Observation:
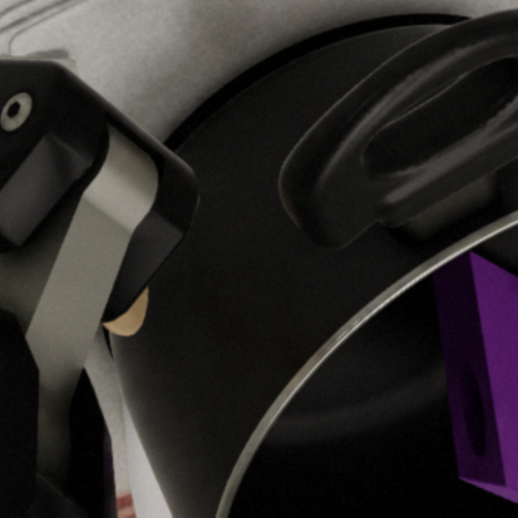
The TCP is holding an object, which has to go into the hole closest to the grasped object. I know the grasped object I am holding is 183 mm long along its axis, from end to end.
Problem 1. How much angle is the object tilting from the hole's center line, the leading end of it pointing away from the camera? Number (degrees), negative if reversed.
13
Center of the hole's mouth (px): x=473, y=408
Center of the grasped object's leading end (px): x=144, y=294
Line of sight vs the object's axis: 33 degrees
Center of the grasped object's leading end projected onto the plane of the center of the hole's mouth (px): x=466, y=440
